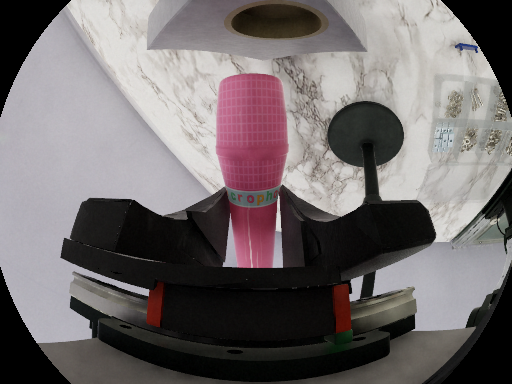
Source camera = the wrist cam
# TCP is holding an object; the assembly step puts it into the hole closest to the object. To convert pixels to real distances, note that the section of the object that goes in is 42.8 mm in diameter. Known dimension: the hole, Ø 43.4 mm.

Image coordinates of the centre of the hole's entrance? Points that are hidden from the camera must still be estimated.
(276, 24)
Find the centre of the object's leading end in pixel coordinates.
(250, 79)
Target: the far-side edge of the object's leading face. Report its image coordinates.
(252, 84)
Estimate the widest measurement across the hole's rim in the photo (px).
90 px
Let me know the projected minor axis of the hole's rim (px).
34 px
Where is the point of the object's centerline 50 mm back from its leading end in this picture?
(252, 154)
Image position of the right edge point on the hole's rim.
(319, 28)
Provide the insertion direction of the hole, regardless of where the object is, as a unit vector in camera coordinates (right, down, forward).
[-0.02, -0.89, -0.45]
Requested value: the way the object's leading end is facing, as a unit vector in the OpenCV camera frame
[-0.02, -0.92, -0.38]
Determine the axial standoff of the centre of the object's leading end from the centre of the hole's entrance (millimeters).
25.9 mm
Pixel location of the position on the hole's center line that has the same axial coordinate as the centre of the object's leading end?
(277, 70)
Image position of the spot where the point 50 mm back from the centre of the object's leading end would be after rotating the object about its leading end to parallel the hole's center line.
(252, 153)
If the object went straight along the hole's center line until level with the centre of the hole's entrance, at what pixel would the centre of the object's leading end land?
(249, 42)
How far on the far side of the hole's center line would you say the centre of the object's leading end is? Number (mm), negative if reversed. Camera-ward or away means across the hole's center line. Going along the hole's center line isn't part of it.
29.4
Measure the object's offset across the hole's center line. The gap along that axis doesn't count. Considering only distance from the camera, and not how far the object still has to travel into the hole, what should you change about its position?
Move it closer to the camera
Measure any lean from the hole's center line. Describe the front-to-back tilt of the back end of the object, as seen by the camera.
Leaning toward the camera
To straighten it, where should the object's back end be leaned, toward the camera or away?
It should be leaned away from the camera.
